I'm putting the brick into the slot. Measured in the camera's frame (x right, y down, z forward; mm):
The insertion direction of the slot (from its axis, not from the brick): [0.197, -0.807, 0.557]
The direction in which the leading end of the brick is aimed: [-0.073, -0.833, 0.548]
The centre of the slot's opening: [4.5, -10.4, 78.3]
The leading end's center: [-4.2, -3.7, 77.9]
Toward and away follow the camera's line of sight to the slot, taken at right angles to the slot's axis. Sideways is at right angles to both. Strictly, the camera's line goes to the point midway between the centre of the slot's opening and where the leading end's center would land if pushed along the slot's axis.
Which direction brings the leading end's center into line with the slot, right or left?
right
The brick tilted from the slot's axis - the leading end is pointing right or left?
left
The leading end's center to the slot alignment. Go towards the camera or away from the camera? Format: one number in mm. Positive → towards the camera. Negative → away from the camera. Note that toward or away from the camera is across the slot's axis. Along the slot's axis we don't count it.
4.7
